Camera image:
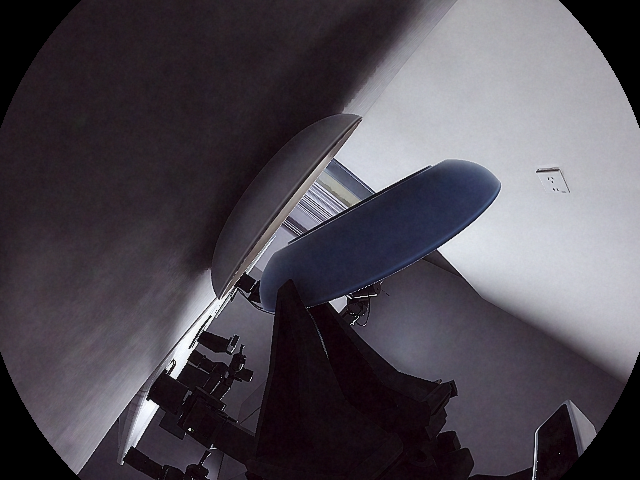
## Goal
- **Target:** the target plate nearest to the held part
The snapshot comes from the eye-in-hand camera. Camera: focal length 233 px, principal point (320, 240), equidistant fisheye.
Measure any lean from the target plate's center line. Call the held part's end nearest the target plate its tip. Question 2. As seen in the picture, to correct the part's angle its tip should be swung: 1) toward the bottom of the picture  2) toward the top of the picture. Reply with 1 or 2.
1
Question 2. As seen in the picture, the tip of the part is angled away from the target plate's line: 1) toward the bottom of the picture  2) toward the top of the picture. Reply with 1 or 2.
2
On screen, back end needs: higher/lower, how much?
Higher, 23°
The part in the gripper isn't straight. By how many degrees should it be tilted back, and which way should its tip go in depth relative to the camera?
9°, tip toward the camera
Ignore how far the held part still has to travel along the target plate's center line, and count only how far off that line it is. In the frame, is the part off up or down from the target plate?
up
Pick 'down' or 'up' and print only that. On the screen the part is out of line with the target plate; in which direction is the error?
up
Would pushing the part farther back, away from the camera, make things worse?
No
